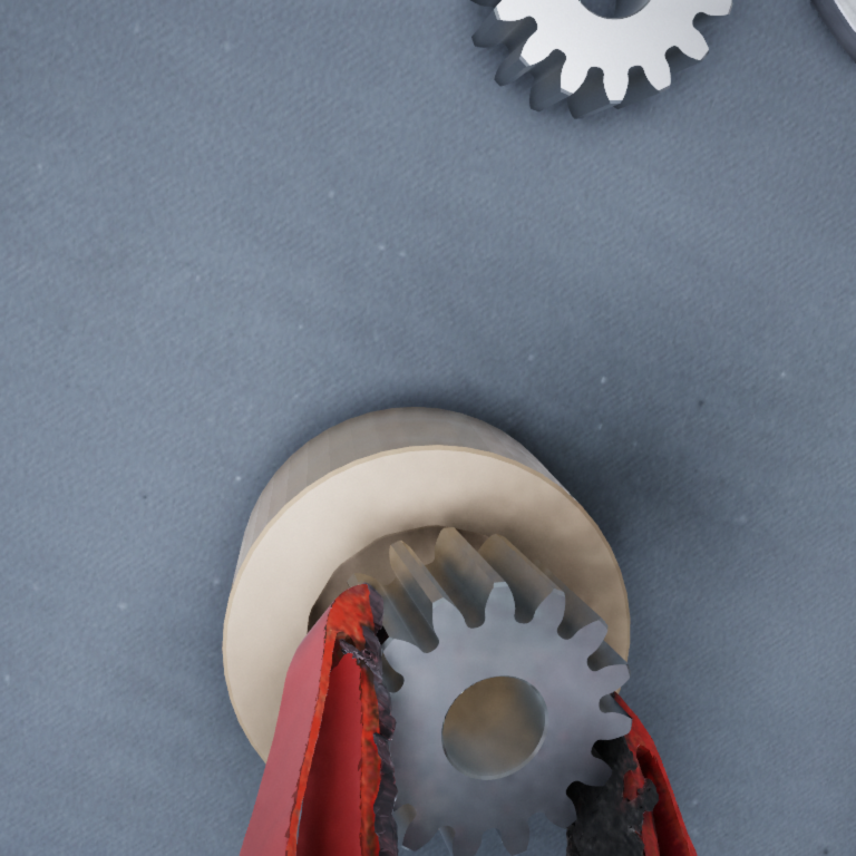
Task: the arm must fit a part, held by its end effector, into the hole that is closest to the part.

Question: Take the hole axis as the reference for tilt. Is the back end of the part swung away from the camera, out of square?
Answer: Yes
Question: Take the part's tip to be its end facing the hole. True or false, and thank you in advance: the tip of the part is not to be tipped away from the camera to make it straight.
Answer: False
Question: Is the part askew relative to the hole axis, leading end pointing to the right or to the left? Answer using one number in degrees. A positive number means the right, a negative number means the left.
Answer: -8
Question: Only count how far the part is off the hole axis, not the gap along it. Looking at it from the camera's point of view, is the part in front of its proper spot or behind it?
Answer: front
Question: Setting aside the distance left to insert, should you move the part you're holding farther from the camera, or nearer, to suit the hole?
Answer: Farther
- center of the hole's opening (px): [431, 646]
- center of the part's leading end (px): [444, 651]
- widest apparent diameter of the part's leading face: 261 px
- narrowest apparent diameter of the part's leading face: 229 px
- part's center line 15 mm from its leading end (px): [472, 693]
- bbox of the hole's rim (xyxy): [305, 525, 554, 761]
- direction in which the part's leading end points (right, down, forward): [-0.26, -0.21, 0.94]
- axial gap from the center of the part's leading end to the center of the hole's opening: 10 mm
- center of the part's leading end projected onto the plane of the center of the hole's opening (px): [437, 627]
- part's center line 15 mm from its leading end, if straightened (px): [457, 693]
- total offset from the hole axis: 4 mm
